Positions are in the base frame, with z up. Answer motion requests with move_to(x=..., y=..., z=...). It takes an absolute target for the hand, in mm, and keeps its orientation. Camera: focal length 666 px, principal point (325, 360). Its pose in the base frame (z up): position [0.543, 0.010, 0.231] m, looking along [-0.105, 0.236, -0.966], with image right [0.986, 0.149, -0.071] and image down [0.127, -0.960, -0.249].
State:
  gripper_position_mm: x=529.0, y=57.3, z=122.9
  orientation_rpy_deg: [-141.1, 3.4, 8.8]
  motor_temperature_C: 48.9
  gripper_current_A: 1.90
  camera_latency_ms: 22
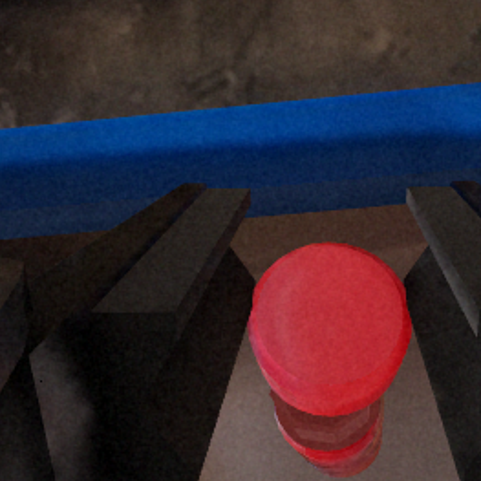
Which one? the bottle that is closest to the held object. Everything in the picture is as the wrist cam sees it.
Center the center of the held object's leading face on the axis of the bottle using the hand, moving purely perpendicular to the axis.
move_to(x=526.5, y=53.2, z=122.9)
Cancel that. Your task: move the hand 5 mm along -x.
move_to(x=524.0, y=57.3, z=122.9)
